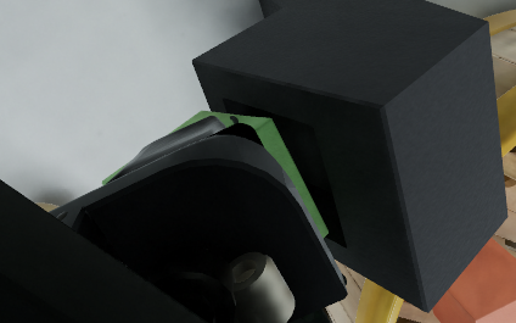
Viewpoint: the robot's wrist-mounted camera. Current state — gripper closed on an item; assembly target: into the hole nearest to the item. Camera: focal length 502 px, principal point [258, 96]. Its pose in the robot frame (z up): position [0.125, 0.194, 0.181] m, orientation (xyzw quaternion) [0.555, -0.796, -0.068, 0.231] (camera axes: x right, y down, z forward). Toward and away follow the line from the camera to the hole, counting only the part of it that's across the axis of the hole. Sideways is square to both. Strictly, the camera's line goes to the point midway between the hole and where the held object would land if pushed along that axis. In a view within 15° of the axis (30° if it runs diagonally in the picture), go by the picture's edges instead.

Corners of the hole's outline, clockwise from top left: [220, 96], [313, 126], [349, 250], [259, 201]
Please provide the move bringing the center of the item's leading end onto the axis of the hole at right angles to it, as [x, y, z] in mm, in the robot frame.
[-2.7, -0.9, 2.2]
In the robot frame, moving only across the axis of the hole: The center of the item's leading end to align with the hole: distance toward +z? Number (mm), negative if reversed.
2.2
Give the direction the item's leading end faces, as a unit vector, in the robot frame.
[0.06, -0.91, -0.40]
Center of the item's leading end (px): [263, 167]
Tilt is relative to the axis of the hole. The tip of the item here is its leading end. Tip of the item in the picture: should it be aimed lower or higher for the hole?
lower
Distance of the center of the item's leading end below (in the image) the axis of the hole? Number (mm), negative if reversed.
-3.6
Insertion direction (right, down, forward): [0.73, -0.49, 0.48]
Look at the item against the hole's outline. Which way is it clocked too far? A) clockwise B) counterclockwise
B
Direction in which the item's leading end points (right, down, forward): [0.70, -0.54, 0.46]
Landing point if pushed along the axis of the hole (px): [273, 159]
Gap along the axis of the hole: 3.8 mm
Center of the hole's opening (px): [281, 169]
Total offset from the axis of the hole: 3.6 mm
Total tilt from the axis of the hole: 4°
